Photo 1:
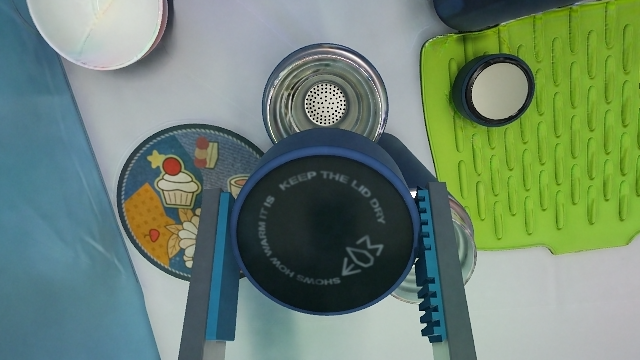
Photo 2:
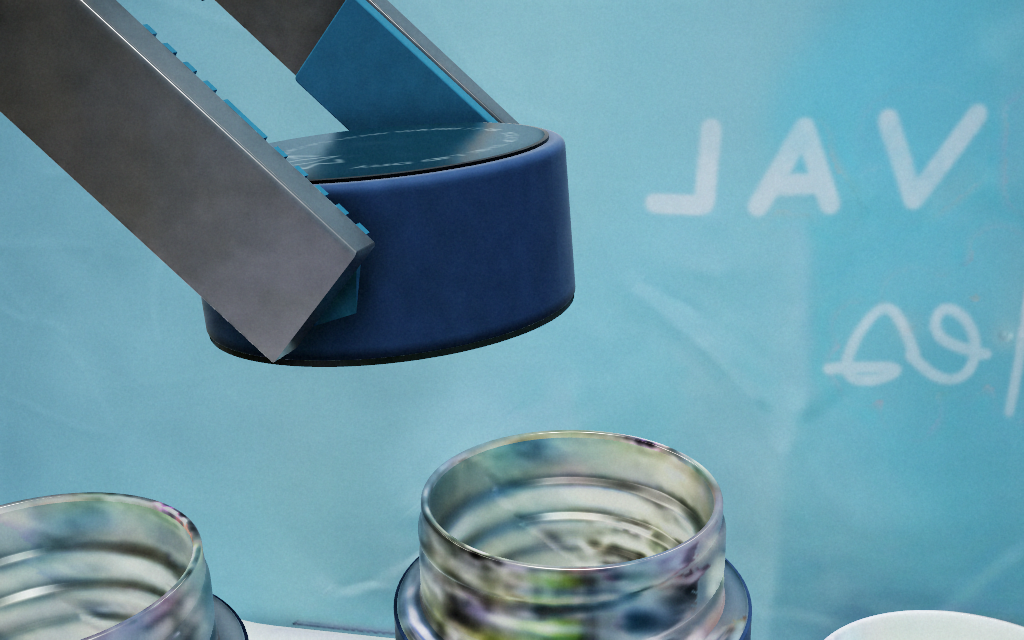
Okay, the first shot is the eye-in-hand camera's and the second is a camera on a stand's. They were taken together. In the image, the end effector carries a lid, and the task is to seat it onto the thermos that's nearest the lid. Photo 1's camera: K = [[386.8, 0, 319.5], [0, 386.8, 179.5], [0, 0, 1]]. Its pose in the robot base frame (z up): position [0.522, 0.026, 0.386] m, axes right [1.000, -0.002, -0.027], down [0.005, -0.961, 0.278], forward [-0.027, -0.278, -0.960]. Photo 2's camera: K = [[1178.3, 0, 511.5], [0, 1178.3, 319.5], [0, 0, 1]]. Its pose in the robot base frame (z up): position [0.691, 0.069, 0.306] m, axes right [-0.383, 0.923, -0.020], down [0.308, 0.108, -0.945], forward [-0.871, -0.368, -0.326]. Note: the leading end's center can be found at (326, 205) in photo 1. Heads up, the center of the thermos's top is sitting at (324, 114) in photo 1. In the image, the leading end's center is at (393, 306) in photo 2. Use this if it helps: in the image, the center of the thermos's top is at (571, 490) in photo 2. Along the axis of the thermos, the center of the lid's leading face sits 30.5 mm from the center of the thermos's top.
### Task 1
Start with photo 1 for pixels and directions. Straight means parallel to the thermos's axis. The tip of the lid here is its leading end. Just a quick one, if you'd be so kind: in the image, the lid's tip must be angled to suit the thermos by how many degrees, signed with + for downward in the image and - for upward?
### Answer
+4°

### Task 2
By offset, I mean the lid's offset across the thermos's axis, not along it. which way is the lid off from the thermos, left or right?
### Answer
right

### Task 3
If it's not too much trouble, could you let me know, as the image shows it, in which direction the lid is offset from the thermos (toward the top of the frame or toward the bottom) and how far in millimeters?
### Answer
Toward the bottom of the frame, 32.1 mm

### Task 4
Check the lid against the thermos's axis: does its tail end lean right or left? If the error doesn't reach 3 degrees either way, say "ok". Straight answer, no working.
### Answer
ok
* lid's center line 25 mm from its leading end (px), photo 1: (324, 236)
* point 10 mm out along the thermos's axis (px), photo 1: (323, 117)
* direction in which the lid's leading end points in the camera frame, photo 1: [0.04, -0.35, 0.94]
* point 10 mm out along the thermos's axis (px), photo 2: (570, 438)
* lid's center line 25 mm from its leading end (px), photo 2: (376, 163)
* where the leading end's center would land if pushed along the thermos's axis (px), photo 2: (402, 465)
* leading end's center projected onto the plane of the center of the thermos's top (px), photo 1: (327, 183)

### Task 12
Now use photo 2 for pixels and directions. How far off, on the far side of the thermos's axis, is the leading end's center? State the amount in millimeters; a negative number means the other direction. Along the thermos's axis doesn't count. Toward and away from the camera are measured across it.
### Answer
12.0
